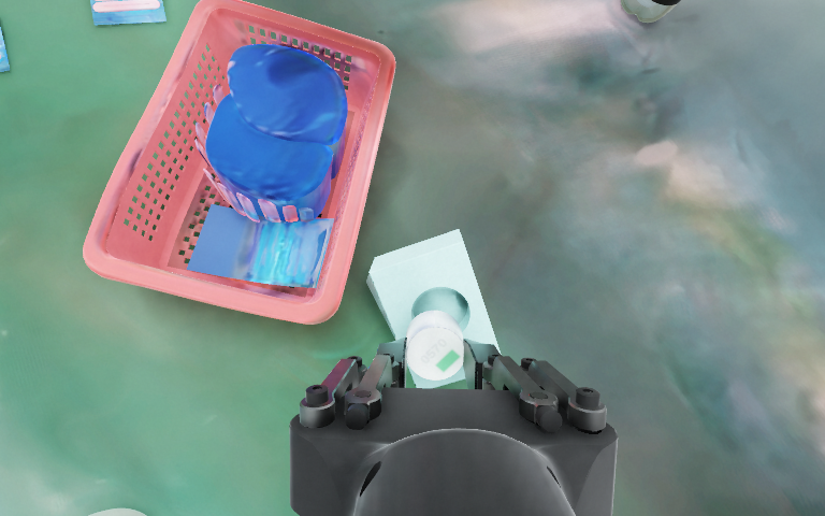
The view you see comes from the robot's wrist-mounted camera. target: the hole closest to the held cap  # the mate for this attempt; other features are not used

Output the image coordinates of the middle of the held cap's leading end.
(433, 336)

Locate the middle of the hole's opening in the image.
(440, 314)

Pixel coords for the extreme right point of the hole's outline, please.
(470, 312)

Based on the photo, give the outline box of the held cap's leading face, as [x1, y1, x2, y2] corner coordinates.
[406, 309, 461, 361]

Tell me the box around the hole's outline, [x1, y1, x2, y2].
[411, 286, 470, 340]

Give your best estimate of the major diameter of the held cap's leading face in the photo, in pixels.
56 px

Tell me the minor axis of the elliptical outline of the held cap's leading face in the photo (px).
51 px

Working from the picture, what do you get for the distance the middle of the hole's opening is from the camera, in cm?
24.0 cm

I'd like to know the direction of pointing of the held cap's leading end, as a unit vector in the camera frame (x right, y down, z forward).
[0.02, -0.25, 0.97]

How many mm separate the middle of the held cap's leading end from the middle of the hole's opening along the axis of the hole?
7 mm

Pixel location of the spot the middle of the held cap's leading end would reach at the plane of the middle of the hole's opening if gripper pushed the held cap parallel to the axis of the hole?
(433, 330)

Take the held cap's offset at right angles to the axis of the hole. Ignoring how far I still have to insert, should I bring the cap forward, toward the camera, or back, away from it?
I should bring it forward.

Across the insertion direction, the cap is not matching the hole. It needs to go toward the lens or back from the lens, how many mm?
Toward the lens, 10 mm.

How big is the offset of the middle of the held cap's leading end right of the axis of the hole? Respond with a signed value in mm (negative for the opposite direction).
-5

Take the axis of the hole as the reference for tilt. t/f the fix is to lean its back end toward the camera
false
